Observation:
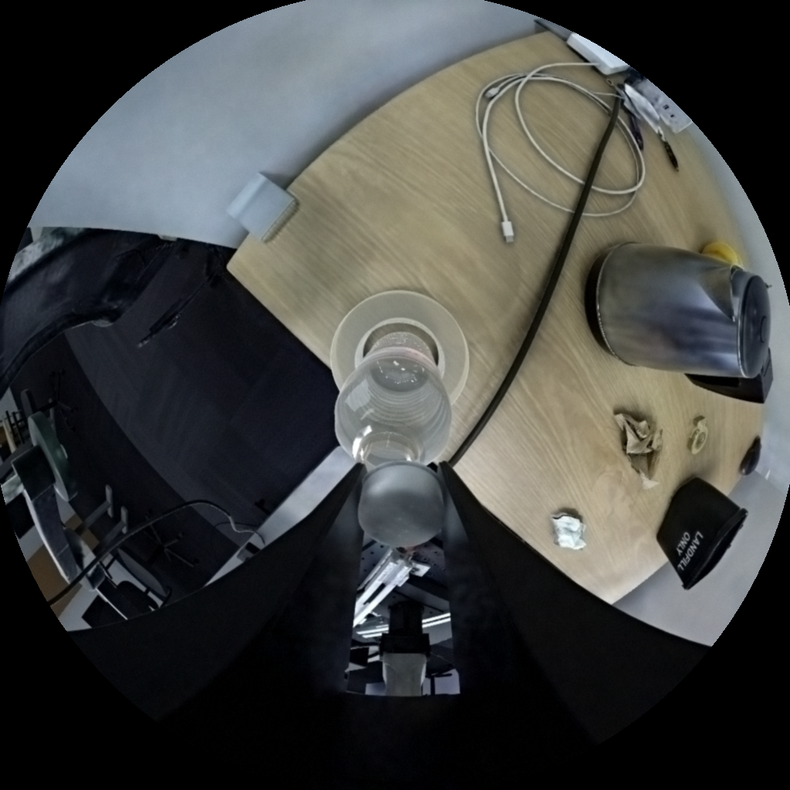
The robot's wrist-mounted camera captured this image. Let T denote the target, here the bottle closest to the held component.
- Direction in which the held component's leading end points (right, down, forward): [0.04, -0.31, 0.95]
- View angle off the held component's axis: 39°
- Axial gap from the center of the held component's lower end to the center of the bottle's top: 15 mm
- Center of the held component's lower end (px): (401, 495)
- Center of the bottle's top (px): (386, 469)
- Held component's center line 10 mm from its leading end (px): (401, 515)
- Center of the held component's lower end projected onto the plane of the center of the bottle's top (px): (403, 470)
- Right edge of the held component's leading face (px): (444, 498)
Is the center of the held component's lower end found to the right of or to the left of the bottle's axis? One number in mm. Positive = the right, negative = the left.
+6
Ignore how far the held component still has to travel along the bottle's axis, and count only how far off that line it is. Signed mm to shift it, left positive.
6 mm
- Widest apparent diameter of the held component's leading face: 86 px
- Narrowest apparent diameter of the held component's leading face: 66 px
